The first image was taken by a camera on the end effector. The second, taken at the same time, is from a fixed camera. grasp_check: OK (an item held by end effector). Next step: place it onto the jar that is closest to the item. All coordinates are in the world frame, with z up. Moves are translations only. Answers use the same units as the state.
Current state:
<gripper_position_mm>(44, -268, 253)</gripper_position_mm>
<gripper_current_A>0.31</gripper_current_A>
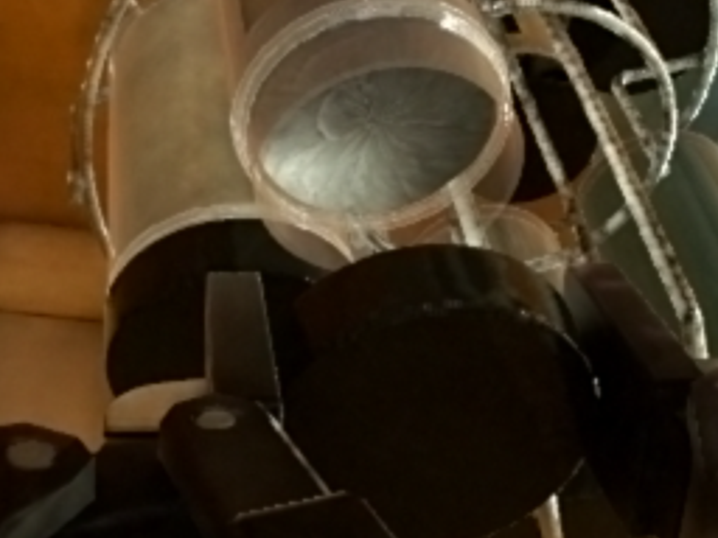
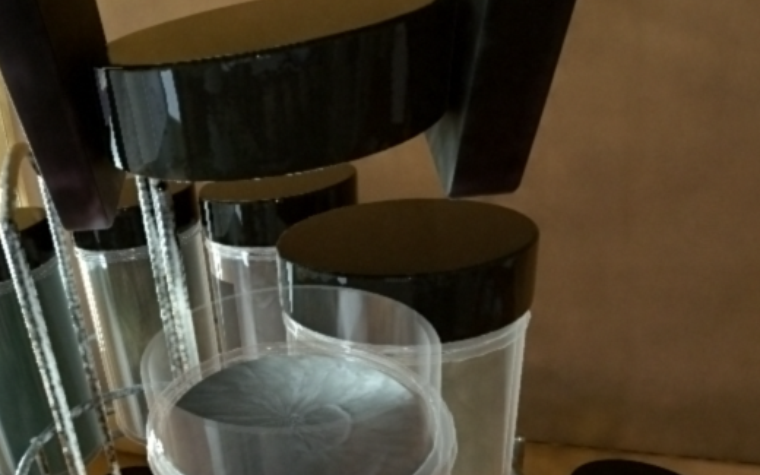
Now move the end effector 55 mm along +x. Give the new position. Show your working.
Now at (44, -268, 253)
Move by (55, 0, 0)
x: 44 + 55 = 99
y: -268 + 0 = -268
z: 253 + 0 = 253
Answer: (99, -268, 253)
